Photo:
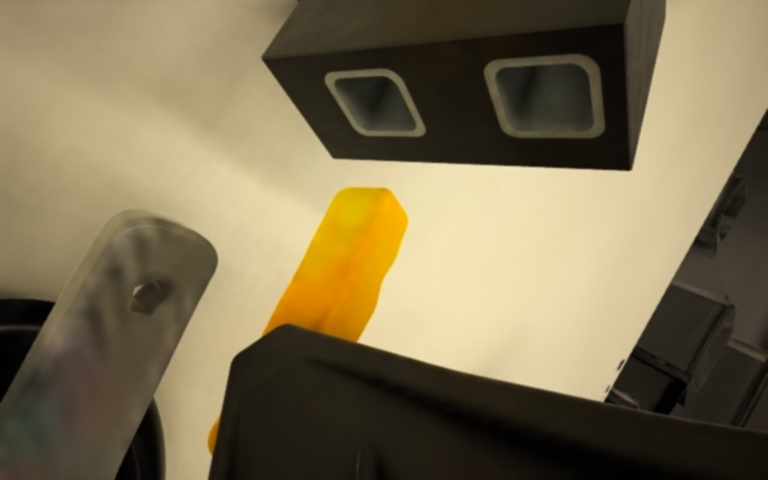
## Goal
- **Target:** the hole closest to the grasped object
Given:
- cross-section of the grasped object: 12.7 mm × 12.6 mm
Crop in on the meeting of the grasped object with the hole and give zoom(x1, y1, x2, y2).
zoom(200, 0, 620, 420)
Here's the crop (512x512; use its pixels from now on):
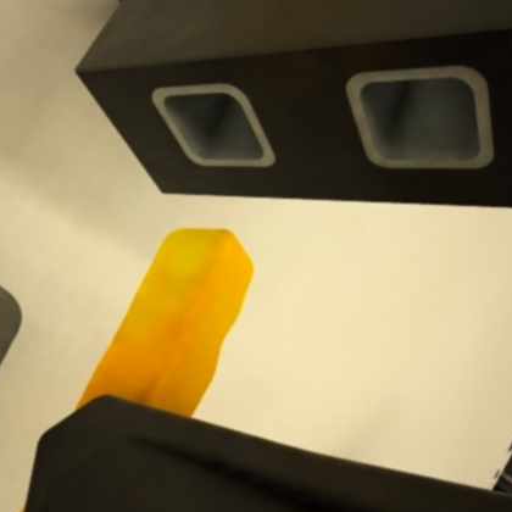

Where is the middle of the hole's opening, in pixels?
(213, 128)

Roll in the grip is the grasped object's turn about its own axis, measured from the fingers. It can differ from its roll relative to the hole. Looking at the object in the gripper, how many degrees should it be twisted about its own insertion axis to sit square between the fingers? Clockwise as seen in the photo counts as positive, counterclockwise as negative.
-9°

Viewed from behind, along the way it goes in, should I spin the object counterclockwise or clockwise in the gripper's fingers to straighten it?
counterclockwise

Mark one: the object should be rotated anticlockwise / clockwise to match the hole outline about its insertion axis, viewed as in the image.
clockwise

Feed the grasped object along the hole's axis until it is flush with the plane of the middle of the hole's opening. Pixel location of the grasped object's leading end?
(261, 150)

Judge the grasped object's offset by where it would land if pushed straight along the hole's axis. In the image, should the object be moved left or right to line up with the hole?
Left

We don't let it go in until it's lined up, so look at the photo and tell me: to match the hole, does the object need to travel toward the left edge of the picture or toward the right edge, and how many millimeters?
Toward the left edge, 9 mm

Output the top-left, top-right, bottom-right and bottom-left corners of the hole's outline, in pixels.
(157, 96), (234, 91), (268, 159), (196, 159)

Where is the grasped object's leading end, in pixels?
(218, 242)

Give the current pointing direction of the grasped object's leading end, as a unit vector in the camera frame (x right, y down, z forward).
[0.38, -0.83, 0.41]

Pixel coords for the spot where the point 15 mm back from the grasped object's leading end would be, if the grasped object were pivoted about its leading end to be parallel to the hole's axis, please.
(181, 321)

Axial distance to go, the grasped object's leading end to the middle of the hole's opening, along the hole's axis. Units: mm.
20 mm

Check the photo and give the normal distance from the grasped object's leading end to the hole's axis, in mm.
9 mm

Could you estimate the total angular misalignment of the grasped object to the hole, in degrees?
0 degrees
